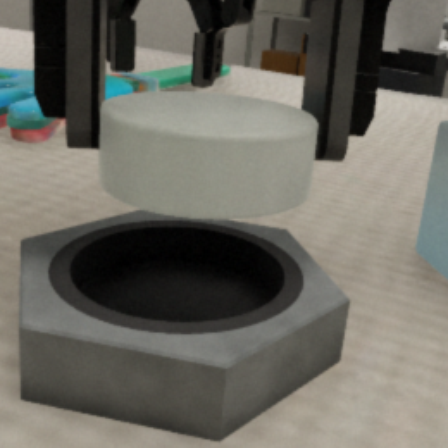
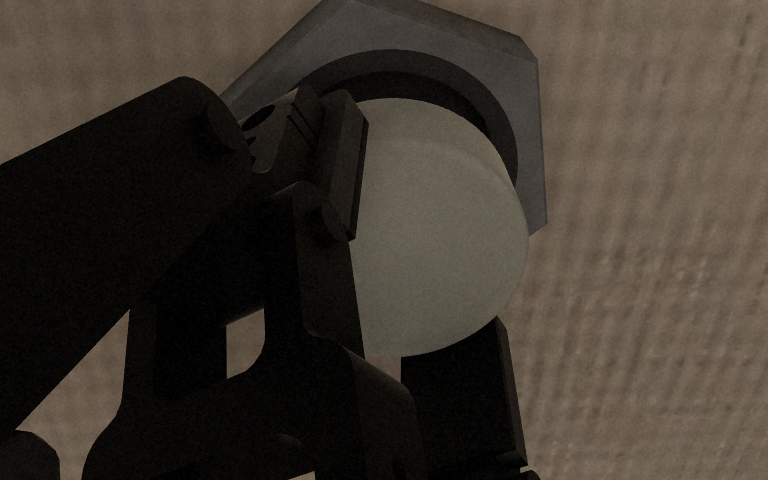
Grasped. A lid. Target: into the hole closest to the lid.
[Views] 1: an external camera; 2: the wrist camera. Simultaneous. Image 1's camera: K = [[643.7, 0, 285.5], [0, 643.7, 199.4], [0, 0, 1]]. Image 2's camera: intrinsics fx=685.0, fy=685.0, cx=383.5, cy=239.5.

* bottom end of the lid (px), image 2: (389, 210)
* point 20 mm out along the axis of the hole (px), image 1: (185, 193)
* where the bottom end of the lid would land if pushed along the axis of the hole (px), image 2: (382, 160)
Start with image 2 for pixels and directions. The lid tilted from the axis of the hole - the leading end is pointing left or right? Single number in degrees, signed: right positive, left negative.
1
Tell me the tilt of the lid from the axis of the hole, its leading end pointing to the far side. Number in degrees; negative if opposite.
-1
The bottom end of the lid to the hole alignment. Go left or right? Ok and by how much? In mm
0.5 mm right
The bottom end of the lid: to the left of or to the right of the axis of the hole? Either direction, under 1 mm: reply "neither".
neither
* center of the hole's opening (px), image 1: (180, 267)
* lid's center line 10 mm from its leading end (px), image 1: (209, 143)
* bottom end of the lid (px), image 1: (206, 184)
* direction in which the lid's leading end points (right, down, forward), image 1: [-0.09, 0.95, 0.31]
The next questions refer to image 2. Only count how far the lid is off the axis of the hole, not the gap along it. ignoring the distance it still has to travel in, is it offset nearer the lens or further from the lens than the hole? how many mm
nearer the lens, 5.0 mm
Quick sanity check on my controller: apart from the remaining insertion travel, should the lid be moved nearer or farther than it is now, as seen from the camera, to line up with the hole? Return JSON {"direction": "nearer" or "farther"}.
{"direction": "farther"}
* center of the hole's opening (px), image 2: (387, 178)
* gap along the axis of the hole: 23.2 mm
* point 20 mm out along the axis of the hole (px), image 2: (394, 222)
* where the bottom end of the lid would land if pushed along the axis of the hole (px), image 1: (200, 270)
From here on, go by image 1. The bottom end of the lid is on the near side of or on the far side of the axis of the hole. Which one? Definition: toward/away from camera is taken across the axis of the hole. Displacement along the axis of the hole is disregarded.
near side
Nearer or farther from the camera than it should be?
nearer
